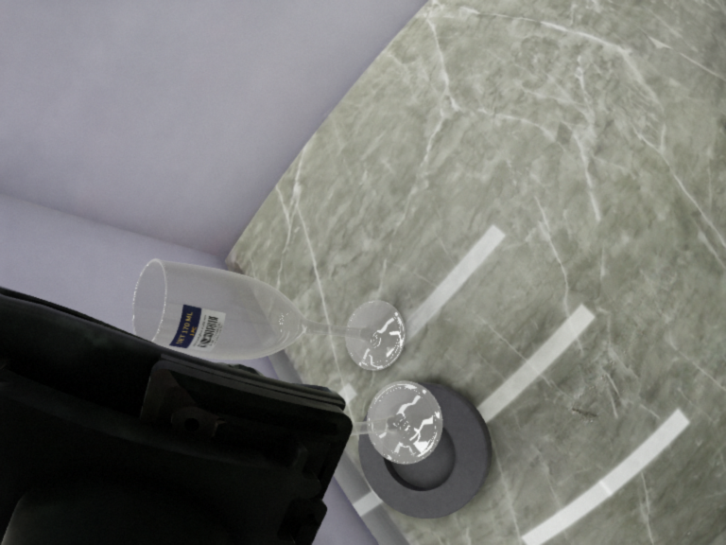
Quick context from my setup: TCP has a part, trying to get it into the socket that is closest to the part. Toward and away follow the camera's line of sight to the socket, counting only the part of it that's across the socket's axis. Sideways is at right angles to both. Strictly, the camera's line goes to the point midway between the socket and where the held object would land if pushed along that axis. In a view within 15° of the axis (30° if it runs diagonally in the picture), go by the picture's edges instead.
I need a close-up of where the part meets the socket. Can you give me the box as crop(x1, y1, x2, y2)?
crop(300, 310, 520, 530)
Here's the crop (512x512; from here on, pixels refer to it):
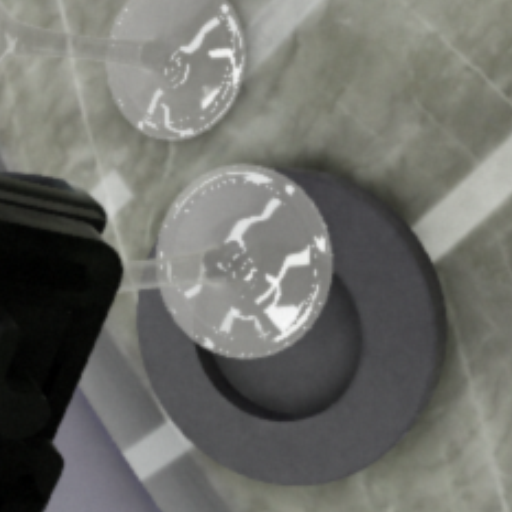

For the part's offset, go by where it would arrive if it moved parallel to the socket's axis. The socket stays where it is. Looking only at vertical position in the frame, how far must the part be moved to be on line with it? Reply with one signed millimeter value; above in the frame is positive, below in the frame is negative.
-28.1 mm

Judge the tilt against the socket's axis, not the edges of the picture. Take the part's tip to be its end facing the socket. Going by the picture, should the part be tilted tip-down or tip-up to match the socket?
tip-up

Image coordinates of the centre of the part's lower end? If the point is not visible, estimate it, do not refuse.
(241, 261)

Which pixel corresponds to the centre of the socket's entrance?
(273, 334)

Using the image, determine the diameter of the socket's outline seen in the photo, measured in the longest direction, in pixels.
183

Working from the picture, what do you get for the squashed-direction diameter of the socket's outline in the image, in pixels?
165

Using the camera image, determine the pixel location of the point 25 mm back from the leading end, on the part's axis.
(204, 266)

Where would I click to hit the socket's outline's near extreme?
(355, 303)

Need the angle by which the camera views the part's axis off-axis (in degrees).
28

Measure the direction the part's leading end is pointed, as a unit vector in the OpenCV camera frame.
[0.56, 0.27, 0.78]

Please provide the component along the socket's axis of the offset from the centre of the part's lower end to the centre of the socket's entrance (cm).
2.26

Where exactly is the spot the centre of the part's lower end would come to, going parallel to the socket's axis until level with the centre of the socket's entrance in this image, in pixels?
(272, 252)

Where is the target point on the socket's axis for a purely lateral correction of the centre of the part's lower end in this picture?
(243, 348)

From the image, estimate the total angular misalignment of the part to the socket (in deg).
4
